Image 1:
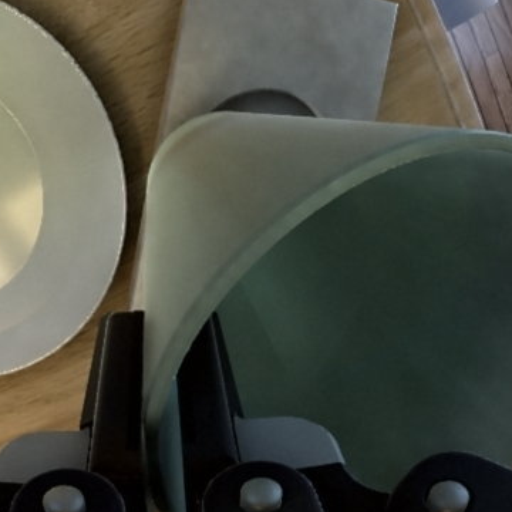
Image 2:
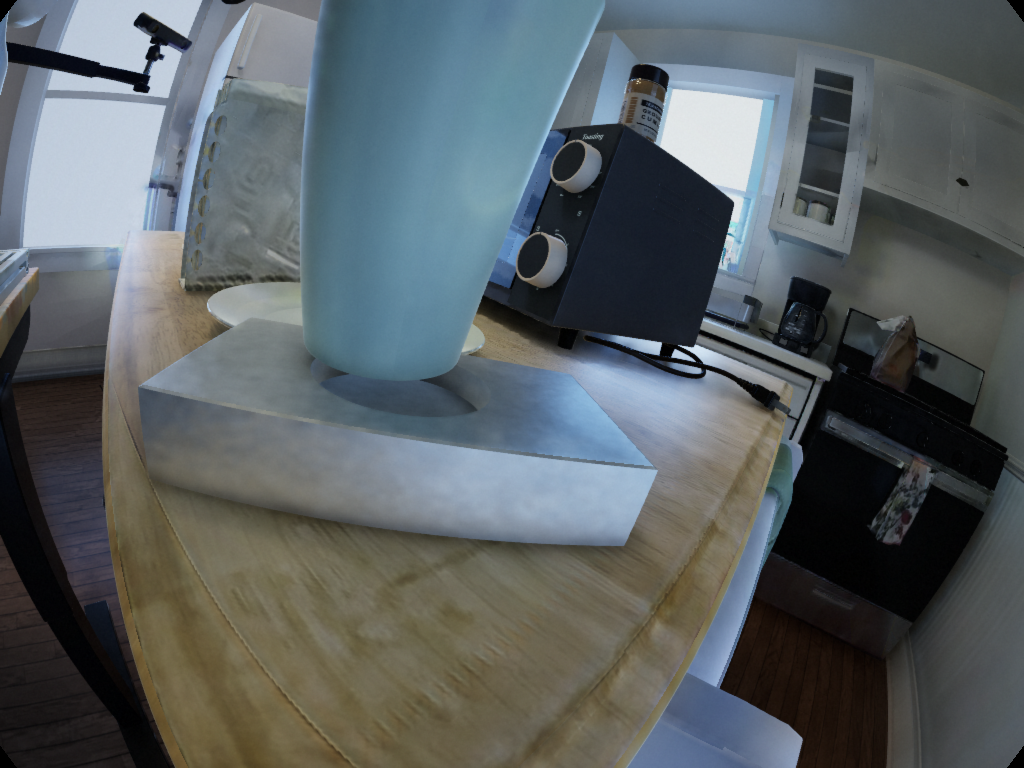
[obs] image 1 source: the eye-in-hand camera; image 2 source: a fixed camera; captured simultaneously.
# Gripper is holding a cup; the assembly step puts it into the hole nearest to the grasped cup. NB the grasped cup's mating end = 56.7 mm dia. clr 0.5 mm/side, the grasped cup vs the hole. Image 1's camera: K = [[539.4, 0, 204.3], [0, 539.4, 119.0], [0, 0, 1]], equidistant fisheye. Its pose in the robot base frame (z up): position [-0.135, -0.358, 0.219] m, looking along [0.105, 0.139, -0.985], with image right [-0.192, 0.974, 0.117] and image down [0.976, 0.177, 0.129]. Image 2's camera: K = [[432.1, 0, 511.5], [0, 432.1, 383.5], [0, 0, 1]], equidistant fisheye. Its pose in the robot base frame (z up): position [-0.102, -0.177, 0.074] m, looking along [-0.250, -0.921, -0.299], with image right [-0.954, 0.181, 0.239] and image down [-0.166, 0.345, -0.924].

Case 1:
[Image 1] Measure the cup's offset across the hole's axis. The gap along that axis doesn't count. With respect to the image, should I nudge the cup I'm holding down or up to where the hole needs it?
up

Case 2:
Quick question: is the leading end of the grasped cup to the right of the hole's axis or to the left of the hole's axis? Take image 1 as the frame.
Left

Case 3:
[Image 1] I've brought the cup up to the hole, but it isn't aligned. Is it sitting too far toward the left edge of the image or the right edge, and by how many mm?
The left edge, 16.6 mm

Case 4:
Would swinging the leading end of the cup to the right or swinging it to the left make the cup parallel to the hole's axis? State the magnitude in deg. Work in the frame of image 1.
Right, 6°

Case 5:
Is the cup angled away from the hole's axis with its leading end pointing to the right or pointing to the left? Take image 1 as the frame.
Left

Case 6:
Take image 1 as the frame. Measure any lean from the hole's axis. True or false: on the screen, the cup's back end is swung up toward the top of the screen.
False
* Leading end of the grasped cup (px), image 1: (221, 185)
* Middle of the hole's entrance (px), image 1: (264, 166)
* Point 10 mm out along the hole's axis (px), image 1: (270, 172)
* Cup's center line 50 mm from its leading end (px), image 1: (266, 235)
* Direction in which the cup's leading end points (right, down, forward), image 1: [-0.22, -0.16, 0.96]
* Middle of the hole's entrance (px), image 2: (401, 376)
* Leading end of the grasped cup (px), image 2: (381, 345)
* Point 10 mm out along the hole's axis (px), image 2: (407, 345)
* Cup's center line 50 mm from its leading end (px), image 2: (407, 199)
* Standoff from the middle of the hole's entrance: 4.4 mm
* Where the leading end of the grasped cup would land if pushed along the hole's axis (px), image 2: (379, 357)
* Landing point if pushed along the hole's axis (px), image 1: (220, 182)
